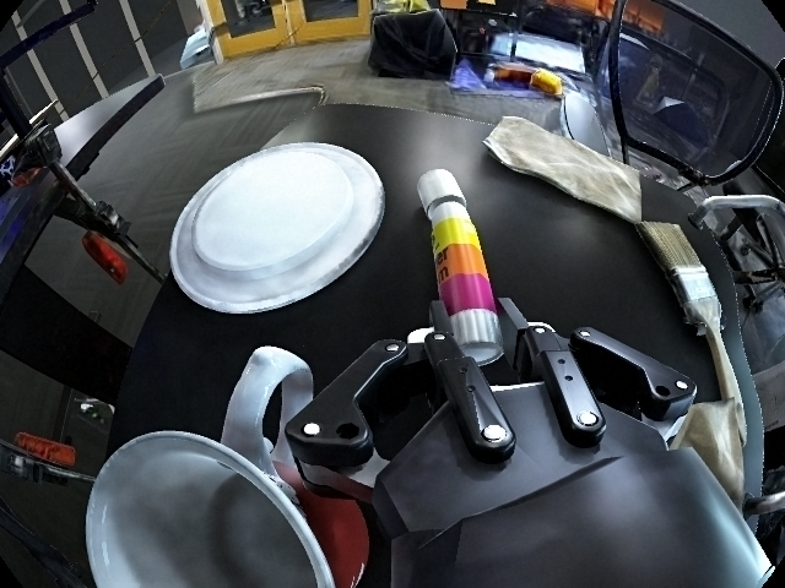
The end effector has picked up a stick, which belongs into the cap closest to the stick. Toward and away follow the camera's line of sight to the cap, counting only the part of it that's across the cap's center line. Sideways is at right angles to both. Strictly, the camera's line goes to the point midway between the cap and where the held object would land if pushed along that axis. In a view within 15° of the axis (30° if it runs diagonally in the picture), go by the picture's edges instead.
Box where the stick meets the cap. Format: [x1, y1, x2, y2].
[390, 130, 570, 310]
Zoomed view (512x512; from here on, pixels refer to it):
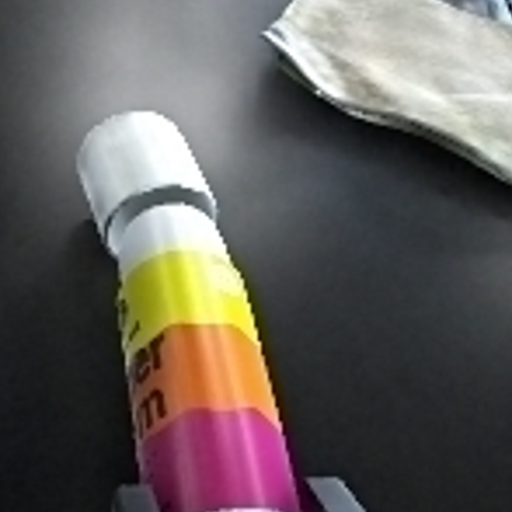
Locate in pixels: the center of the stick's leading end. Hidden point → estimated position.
[168, 241]
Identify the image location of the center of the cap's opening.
[160, 226]
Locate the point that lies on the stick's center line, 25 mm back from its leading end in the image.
[183, 311]
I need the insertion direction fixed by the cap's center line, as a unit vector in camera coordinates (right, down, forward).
[-0.19, -0.84, 0.51]
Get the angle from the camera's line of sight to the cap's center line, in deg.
48°
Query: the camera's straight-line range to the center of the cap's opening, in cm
23.8 cm
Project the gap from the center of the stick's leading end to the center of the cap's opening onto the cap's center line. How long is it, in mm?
8.2 mm
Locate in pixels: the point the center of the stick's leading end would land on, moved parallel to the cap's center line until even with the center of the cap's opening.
[159, 218]
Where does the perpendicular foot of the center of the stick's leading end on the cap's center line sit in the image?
[170, 249]
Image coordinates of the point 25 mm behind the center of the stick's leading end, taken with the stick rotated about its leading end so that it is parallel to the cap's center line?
[199, 317]
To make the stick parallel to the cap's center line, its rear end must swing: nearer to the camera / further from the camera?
Further
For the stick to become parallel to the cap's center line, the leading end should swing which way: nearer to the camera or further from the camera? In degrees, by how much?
Nearer, 9°
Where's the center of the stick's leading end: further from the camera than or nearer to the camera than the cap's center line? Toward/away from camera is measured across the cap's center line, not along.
Nearer
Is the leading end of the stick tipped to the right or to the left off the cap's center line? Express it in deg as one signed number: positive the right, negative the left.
7
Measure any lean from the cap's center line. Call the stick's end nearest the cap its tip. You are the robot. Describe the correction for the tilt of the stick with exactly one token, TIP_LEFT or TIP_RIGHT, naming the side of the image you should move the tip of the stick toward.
TIP_LEFT
